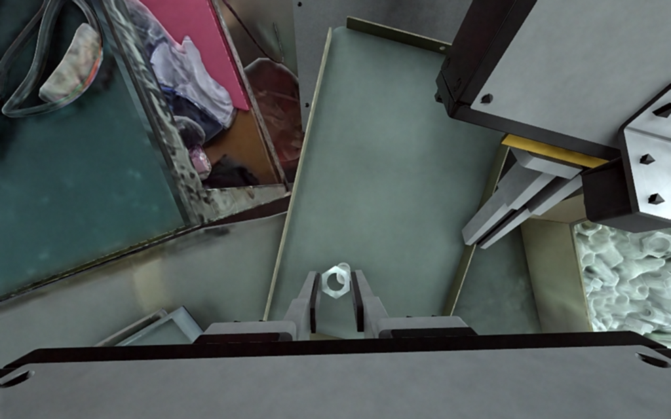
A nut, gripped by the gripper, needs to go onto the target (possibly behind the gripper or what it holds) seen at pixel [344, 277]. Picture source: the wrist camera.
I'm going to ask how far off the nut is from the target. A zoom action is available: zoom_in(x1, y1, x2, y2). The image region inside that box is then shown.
zoom_in(300, 240, 400, 340)
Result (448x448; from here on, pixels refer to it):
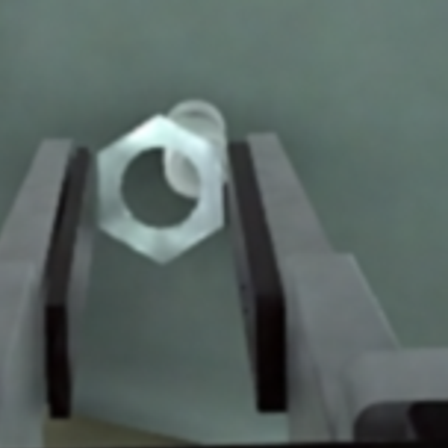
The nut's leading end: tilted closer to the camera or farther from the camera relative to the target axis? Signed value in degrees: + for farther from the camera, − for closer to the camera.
19
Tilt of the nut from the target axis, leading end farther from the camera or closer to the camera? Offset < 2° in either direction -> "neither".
Farther
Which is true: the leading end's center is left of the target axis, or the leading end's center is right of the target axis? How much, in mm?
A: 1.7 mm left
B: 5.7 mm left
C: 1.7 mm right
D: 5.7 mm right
B
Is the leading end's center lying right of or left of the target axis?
Left
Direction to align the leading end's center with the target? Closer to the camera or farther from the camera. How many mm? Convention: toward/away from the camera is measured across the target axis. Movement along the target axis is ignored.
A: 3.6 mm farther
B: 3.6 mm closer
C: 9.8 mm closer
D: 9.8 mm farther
D
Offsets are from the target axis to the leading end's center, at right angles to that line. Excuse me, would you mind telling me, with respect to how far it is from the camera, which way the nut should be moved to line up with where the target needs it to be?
Farther from the camera
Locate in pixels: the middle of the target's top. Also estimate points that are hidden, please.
[197, 168]
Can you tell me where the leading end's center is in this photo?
[161, 186]
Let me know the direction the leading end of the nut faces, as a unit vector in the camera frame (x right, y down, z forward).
[0.02, 0.21, 0.98]
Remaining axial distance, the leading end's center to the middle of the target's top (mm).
28.5 mm
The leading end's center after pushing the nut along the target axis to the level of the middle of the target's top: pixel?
[160, 114]
